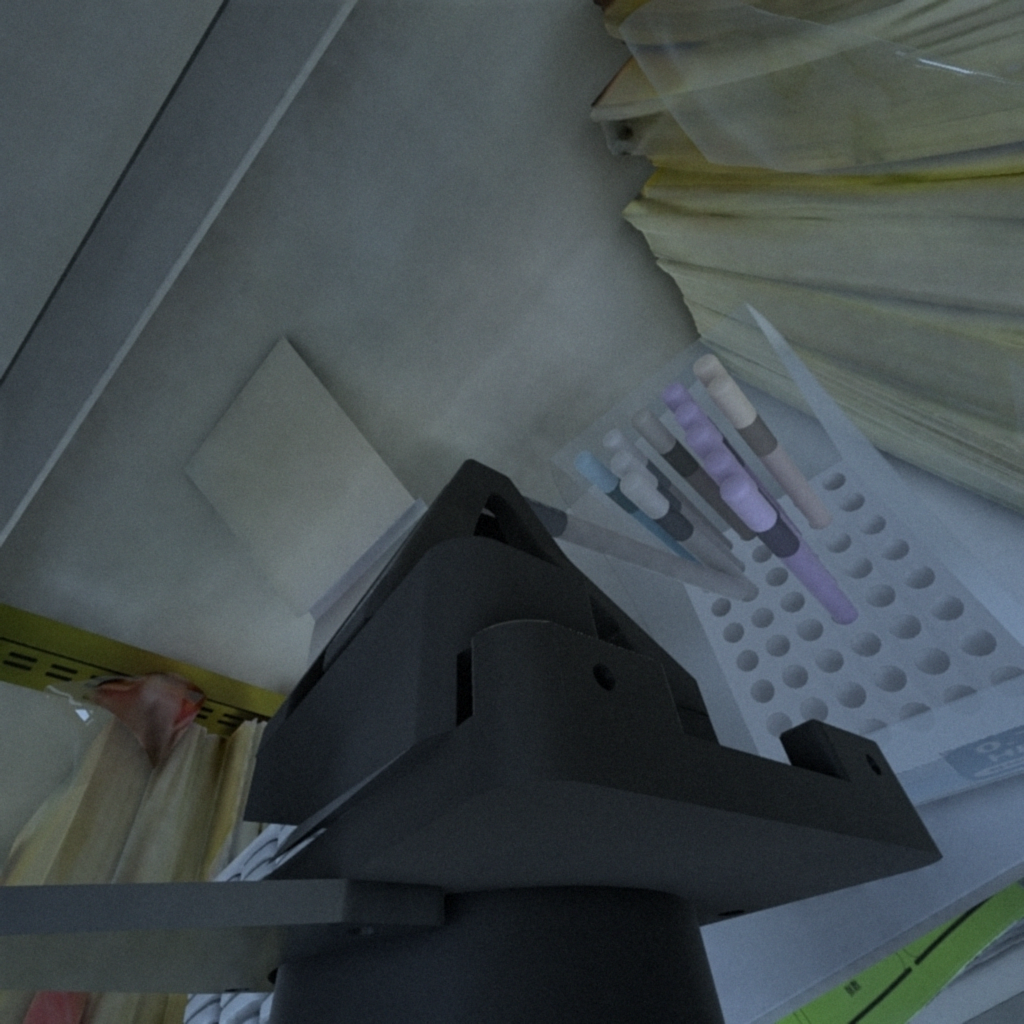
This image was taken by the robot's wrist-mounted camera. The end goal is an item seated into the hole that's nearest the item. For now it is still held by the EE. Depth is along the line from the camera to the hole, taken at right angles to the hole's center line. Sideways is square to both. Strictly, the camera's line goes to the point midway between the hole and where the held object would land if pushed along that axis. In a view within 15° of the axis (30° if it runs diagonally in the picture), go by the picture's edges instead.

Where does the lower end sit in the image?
(738, 590)

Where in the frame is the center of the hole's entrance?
(761, 617)

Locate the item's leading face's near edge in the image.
(746, 597)

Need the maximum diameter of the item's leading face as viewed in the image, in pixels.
21 px

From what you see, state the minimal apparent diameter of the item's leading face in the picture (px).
19 px

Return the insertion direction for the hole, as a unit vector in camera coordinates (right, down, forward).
[0.69, 0.49, 0.54]

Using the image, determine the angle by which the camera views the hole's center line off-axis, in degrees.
31 deg

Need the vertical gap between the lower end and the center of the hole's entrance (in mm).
19.0 mm

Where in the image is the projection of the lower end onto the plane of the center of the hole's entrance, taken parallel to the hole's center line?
(758, 608)

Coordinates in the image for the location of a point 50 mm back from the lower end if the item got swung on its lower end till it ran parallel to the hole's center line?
(675, 534)

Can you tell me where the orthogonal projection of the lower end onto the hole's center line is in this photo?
(741, 599)

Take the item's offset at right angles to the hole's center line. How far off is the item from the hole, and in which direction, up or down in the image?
1.8 mm up

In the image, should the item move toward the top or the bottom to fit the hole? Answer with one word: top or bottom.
bottom

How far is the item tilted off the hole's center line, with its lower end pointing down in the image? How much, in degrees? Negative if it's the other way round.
-13

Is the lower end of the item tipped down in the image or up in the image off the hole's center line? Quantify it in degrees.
Up, 13 deg

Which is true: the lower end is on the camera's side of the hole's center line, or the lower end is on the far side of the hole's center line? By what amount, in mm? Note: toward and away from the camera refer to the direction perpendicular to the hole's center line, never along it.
Far side, 3.7 mm
